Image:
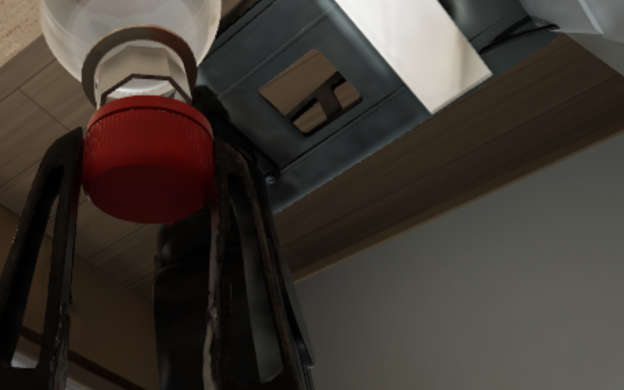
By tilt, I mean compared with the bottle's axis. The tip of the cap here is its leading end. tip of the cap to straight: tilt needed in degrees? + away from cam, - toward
+12°

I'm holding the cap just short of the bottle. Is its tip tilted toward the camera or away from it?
Toward the camera.

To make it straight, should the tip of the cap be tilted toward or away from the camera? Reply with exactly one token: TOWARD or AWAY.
AWAY

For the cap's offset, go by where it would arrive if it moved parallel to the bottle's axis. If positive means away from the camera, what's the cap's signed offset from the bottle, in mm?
-1.8 mm

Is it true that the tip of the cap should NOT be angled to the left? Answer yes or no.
no

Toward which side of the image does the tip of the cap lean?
Right
